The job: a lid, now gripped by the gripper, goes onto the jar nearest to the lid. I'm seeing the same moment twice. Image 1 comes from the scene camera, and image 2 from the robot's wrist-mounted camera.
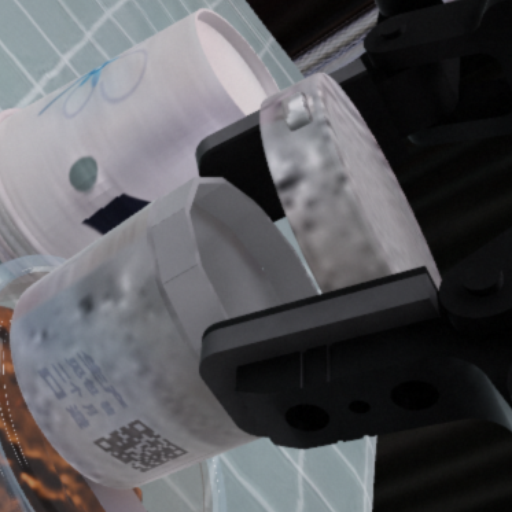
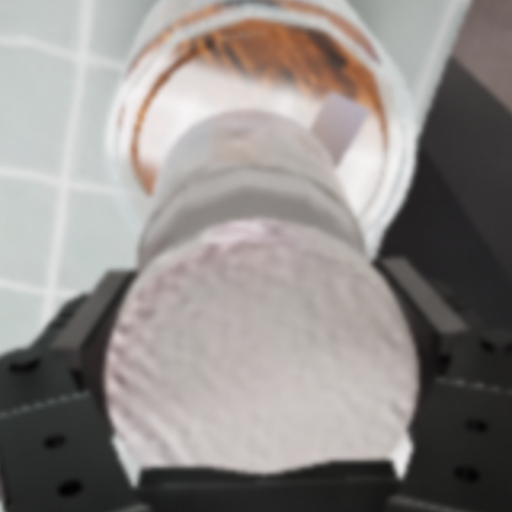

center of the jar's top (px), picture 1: (267, 285)

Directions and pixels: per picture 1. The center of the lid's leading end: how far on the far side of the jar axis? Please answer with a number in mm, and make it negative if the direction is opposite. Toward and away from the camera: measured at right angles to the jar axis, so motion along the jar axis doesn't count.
-2.2

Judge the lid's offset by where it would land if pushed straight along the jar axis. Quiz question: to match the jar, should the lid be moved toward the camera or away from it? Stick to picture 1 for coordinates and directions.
Away from it
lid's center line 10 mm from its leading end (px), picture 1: (386, 213)
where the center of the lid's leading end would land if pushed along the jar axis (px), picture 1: (257, 277)
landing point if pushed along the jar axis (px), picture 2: (255, 304)
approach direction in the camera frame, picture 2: [-0.02, -0.42, 0.91]
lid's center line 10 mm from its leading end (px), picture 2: (261, 386)
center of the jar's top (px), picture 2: (253, 292)
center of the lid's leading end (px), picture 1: (332, 236)

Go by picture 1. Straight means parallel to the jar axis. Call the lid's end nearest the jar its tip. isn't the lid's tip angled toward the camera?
yes

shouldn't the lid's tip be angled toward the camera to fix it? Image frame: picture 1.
no
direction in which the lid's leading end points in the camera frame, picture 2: [0.00, -0.29, 0.96]
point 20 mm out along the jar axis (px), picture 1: (361, 234)

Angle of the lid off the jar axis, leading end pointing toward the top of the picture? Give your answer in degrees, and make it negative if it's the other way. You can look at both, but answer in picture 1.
6

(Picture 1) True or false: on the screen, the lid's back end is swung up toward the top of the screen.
False
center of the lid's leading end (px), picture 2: (259, 355)

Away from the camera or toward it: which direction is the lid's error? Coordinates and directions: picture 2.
Away from the camera.

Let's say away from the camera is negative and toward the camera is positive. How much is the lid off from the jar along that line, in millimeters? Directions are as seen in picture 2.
-3.1 mm

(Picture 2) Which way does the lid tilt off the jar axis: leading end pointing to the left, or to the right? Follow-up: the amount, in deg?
right, 1 degree
